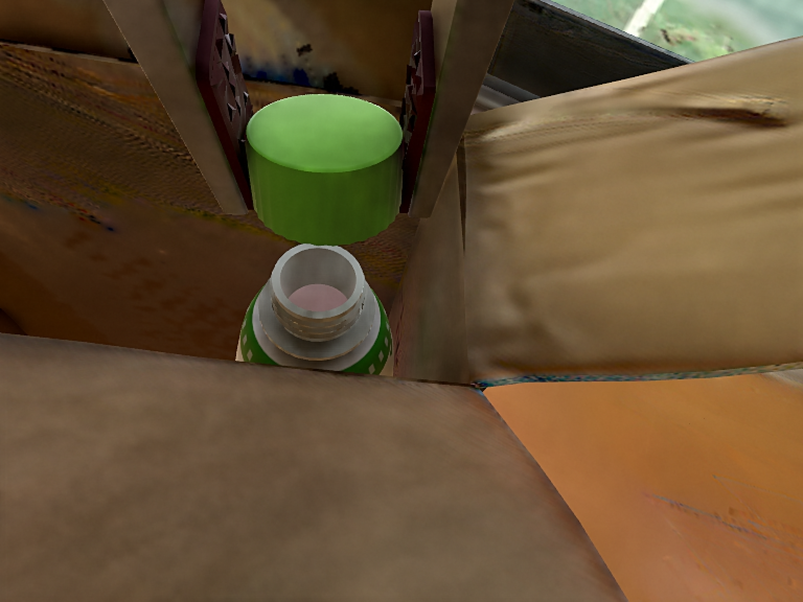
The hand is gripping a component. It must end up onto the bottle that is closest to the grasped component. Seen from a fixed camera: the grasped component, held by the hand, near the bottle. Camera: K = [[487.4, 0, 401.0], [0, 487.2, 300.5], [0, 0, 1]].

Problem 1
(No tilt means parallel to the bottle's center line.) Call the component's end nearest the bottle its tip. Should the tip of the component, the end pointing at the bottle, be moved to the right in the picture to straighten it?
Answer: No
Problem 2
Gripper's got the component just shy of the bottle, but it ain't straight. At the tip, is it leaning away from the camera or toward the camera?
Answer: Toward
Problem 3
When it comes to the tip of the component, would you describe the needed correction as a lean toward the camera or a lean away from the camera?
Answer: Away
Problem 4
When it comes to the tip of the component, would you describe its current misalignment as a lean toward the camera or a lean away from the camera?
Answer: Toward
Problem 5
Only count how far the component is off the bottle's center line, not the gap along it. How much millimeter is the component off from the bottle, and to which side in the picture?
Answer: 2 mm to the right
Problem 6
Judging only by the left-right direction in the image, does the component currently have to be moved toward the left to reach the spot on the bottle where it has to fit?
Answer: Yes
